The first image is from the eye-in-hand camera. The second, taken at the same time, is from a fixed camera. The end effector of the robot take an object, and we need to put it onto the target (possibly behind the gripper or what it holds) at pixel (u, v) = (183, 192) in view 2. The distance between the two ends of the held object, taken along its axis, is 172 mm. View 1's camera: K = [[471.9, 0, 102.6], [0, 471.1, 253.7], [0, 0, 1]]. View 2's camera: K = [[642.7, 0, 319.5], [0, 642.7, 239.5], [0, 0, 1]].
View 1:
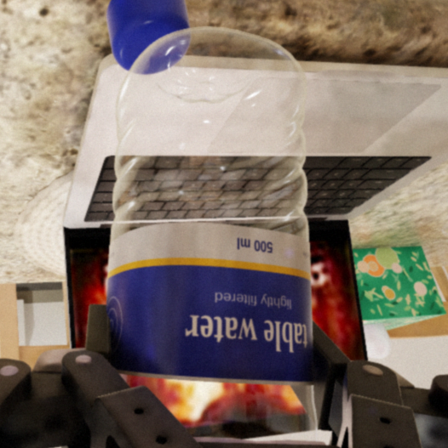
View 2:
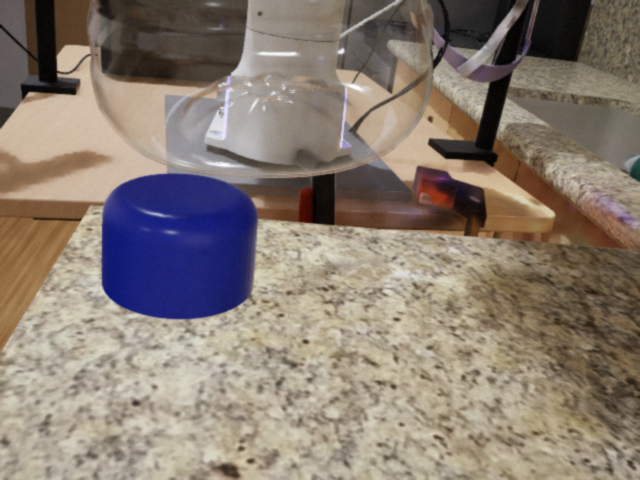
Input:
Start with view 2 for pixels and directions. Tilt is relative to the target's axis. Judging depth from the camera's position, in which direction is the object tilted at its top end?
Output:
Toward the camera's position

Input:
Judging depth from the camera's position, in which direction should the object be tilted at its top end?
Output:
Away from the camera's position

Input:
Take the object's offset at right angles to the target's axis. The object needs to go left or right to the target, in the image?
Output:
Left

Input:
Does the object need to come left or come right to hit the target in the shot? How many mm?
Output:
Left, 16 mm

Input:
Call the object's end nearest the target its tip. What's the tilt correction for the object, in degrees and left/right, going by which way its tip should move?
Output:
7° left

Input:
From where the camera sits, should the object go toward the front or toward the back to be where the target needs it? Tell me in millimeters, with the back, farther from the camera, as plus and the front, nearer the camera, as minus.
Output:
-7 mm

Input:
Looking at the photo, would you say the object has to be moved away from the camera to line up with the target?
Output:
No
